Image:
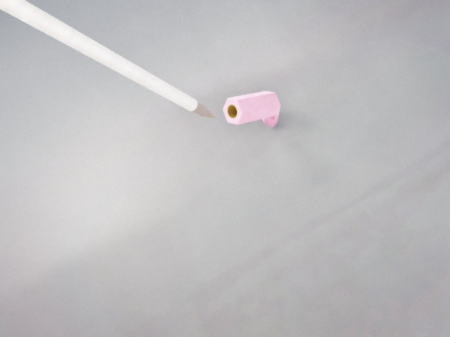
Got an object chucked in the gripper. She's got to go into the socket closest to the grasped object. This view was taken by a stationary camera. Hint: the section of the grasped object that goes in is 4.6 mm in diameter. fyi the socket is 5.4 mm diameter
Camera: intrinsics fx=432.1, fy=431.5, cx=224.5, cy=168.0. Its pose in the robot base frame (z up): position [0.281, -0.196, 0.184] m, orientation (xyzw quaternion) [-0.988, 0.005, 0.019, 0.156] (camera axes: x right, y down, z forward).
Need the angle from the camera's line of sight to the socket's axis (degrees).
47

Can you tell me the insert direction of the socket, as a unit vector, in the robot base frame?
[0.71, 0.42, -0.56]

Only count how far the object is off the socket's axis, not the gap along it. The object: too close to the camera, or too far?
Too close

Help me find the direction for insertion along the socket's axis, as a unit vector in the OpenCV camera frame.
[0.73, -0.24, 0.64]

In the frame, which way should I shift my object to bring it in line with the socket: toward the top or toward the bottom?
top

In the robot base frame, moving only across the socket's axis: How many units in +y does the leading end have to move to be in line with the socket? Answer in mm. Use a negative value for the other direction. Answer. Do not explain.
0.9

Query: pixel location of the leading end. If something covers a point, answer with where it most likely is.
[213, 117]

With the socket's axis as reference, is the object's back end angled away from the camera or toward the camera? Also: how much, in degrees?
17° toward

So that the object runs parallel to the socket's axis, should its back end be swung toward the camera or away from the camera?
away

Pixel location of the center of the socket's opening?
[232, 111]

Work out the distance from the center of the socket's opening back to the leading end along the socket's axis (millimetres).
11.5

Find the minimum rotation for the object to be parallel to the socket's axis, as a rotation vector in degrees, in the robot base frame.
[21, -19, 12]

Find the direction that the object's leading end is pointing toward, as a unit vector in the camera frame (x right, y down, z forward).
[0.55, 0.22, 0.80]

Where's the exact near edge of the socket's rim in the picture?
[236, 110]
